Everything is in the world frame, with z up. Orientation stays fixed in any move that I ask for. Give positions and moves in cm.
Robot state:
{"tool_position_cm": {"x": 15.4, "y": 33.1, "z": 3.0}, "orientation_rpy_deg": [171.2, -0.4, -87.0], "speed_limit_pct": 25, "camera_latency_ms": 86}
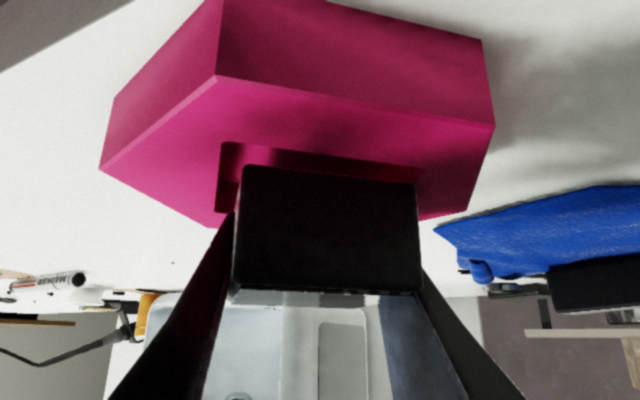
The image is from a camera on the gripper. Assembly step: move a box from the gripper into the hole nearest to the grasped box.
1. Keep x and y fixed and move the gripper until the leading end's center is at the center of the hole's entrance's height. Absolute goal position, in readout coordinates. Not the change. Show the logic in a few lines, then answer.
Now at {"x": 15.4, "y": 33.1, "z": 3.0}
Move by {"x": 0.0, "y": 0.0, "z": -0.1}
x: 15.4 + 0.0 = 15.4
y: 33.1 + 0.0 = 33.1
z: 3.0 - 0.1 = 2.9
Final answer: {"x": 15.4, "y": 33.1, "z": 2.9}

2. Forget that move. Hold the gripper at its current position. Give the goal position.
{"x": 15.4, "y": 33.1, "z": 3.0}
